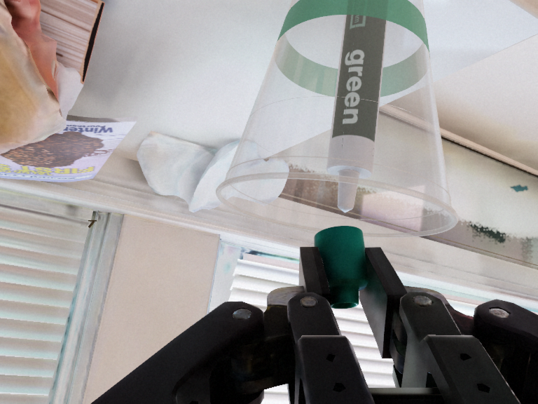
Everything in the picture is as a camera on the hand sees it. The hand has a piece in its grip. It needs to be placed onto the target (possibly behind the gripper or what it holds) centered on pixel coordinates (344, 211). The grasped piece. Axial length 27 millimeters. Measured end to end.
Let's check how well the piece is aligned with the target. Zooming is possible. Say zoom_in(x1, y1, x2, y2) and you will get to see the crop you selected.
zoom_in(280, 190, 410, 320)
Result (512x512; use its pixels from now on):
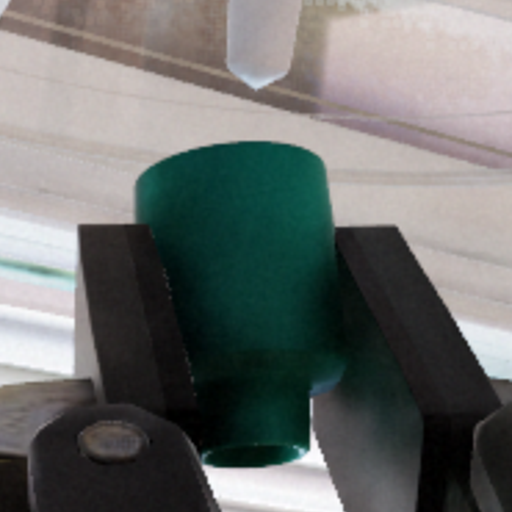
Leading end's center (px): (228, 173)
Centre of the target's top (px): (255, 83)
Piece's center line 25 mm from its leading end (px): (249, 431)
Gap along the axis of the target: 9.0 mm
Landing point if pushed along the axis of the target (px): (238, 82)
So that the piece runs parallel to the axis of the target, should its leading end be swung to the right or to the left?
Right
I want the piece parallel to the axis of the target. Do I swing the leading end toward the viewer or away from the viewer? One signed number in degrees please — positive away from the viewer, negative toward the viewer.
-13
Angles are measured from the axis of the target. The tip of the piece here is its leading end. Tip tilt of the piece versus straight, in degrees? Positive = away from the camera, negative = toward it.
+13°
